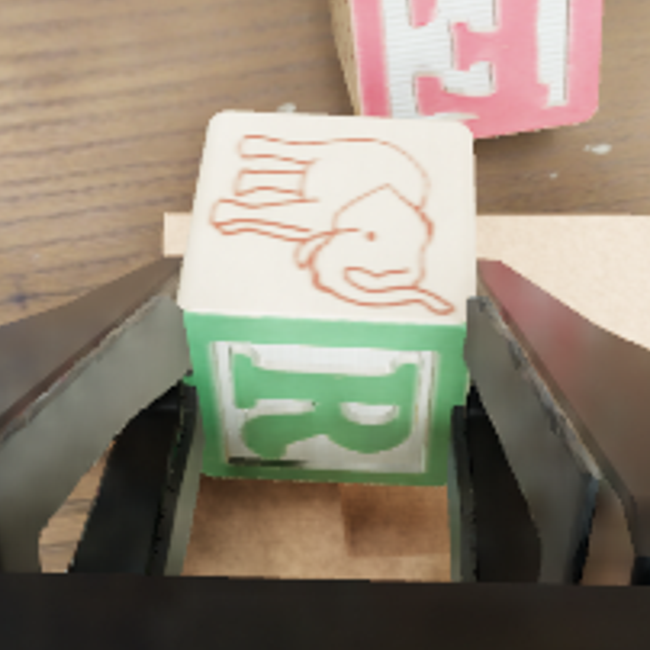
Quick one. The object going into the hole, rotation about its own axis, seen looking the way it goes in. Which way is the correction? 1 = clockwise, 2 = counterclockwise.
2
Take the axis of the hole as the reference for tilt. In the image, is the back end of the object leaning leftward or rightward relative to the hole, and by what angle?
Leftward, 9°
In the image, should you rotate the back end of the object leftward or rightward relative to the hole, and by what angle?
Rightward, 9°
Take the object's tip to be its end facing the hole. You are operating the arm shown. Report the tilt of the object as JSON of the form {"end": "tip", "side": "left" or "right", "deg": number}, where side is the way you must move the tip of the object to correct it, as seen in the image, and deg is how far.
{"end": "tip", "side": "left", "deg": 9}
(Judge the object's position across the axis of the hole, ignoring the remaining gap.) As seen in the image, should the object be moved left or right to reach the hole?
Right
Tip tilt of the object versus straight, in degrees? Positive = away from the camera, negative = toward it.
-5°
